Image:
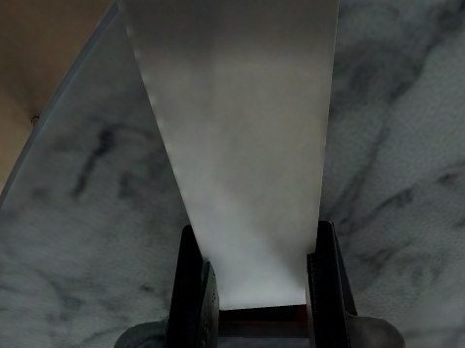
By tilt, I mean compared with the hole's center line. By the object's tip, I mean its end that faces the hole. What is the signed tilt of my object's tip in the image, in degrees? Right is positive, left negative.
7°

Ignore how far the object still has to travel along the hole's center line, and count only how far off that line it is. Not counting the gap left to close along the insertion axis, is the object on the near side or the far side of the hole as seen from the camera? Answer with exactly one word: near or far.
near

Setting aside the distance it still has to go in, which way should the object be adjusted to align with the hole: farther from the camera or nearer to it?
Farther

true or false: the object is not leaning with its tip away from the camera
false

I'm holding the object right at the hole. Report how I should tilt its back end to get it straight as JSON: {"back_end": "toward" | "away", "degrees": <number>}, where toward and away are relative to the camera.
{"back_end": "away", "degrees": 18}

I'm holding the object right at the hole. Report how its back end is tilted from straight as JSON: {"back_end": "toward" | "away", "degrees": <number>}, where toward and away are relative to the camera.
{"back_end": "toward", "degrees": 18}

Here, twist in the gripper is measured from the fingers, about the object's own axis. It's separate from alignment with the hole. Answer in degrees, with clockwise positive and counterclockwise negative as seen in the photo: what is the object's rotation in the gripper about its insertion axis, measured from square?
-3°

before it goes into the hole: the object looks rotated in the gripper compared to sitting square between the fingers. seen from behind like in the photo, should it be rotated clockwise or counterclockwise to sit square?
clockwise
